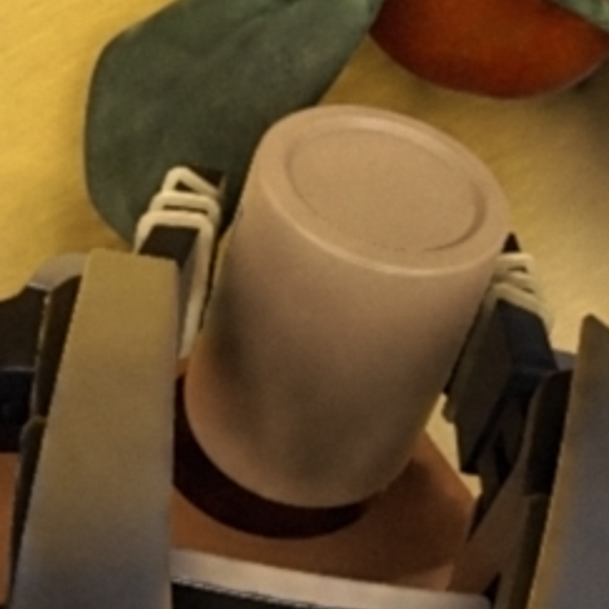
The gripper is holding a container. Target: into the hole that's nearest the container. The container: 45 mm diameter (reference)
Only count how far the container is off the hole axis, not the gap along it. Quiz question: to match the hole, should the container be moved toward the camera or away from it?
Toward it
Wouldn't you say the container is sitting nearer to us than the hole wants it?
No
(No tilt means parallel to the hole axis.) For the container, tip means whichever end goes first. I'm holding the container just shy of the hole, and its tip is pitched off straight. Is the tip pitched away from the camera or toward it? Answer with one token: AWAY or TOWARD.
AWAY
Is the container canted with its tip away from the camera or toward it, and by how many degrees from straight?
Tip away from the camera, 9°
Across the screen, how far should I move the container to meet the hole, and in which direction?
3.3 mm to the left
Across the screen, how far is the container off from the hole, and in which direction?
3.3 mm to the right
